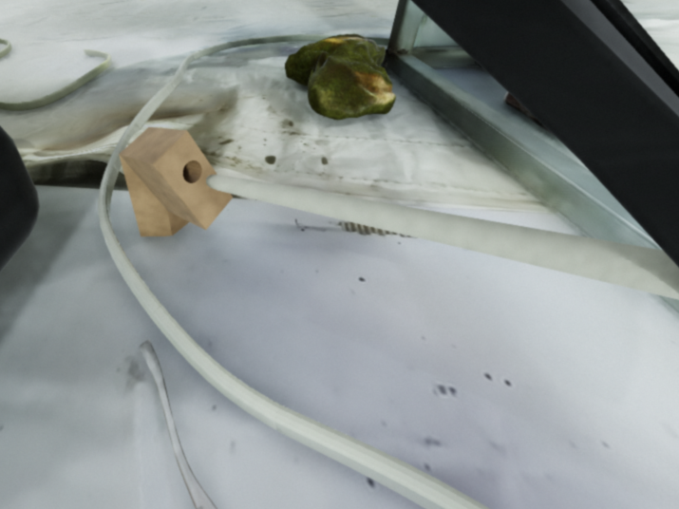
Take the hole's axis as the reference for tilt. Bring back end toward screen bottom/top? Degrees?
Toward screen bottom, 3.0°
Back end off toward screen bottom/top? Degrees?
Toward screen top, 3.0°
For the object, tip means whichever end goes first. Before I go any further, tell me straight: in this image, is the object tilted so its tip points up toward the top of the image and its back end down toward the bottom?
No
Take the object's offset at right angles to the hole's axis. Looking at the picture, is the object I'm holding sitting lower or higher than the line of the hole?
lower
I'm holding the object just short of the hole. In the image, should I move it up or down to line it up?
up
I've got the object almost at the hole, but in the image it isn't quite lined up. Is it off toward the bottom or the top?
bottom
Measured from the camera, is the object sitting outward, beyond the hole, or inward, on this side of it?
Outward
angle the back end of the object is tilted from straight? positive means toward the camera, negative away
+1.6°
